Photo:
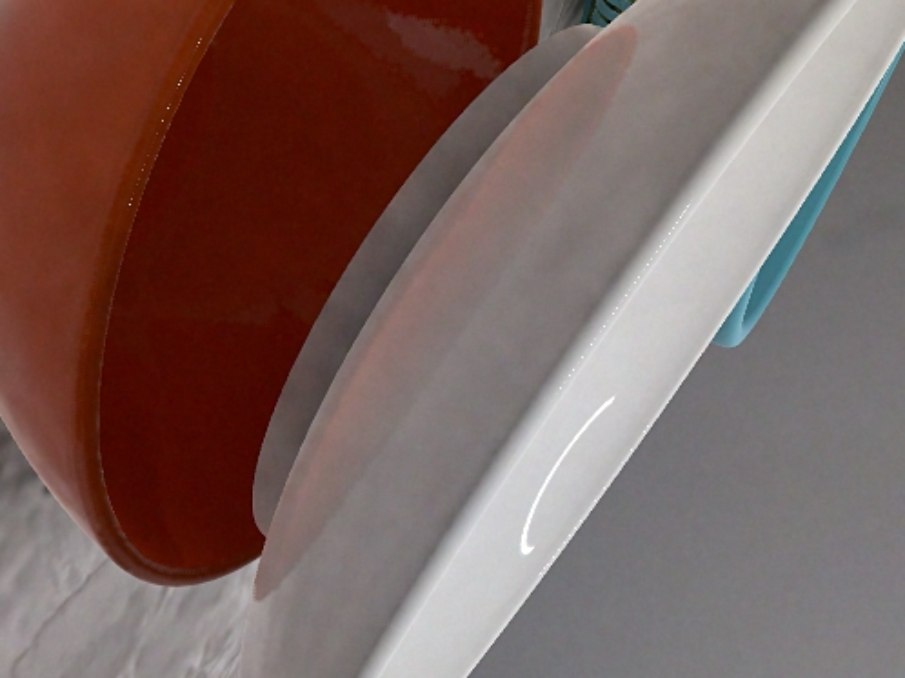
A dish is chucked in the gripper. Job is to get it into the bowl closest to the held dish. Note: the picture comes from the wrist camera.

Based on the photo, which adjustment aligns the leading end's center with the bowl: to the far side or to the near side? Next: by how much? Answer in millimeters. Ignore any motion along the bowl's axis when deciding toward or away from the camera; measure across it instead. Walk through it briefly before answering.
Leading end at (444, 301), bowl at (359, 239)
Gap along the axis ≈ 13.3 mm
Pushed straight in, it lands at (369, 266)
Its miss has a component of 19.9 px to the far side
Scale that way ≈ 2.56 px/mm
Offset = 19.9 / 2.56 = 7.8 mm
Final answer: Near side, 7.8 mm
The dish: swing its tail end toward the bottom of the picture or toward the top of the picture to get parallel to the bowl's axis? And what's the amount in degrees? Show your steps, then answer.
Leading end at (444, 301)
30 mm back along its center line: (612, 414)
If it were straight, that would be at (627, 387)
The difference has a component of 31.3 px toward the bottom of the picture
At about 7.08 px/mm, that's 31.3 / 7.08 = 4.4 mm
Its tail end leans asin(4.4 / 30) = 8° that way, so its leading end points toward the top of the picture
Final answer: Up, 8°
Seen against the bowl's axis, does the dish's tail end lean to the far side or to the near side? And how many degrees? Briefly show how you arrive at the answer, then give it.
If it were straight, the dish would be seen about 72° from end-on
It's seen about 75° from end-on
Its tail end leans 75 - 72 = 3° to the far side, so its leading end points to the near side
Final answer: Far side, 3°
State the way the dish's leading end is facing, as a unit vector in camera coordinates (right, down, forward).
[-0.79, -0.57, 0.23]
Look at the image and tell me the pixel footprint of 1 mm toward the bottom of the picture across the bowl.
6.9
